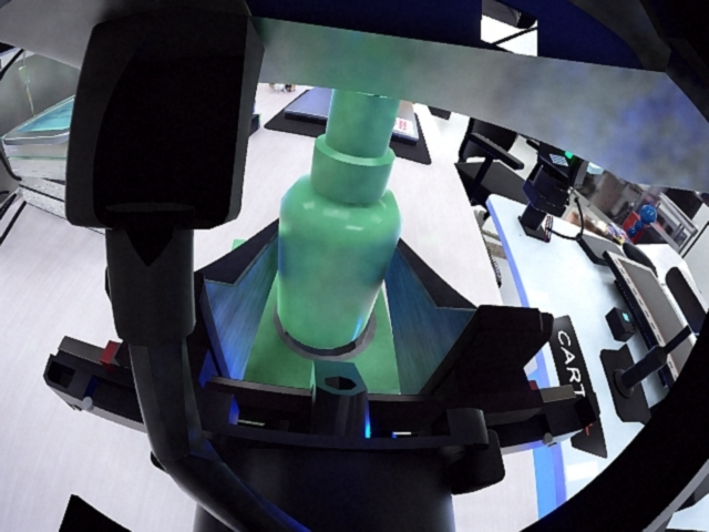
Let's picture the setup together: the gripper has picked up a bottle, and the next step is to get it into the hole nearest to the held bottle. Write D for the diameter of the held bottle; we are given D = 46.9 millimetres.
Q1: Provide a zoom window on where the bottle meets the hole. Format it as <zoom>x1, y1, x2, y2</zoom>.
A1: <zoom>120, 30, 550, 460</zoom>
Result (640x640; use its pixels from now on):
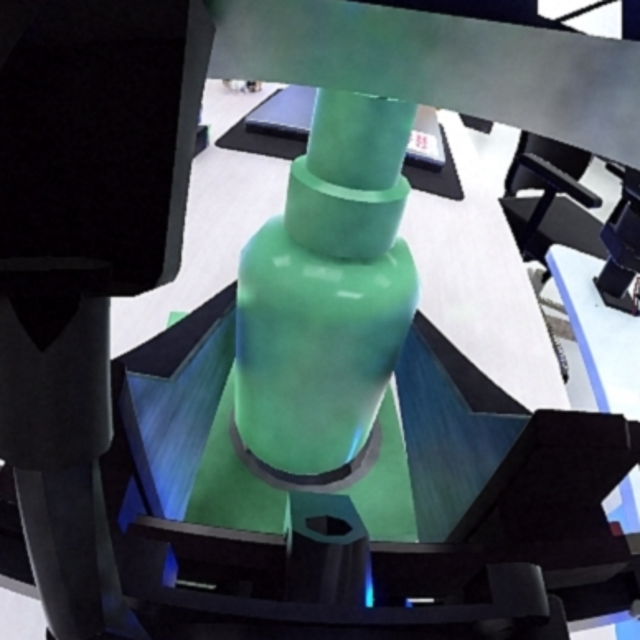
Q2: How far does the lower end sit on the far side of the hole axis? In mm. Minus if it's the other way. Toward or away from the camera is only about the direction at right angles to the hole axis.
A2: +1
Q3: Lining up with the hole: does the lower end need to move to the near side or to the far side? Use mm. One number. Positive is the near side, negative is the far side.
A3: +1
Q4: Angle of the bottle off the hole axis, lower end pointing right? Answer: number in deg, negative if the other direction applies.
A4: 0
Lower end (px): (302, 419)
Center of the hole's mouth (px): (306, 426)
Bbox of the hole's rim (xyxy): [239, 375, 372, 485]
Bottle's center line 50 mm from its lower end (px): (323, 311)
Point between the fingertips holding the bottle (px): (321, 305)
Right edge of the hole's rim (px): (373, 439)
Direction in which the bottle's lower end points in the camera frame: [-0.19, 0.70, 0.69]
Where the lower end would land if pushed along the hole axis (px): (301, 423)
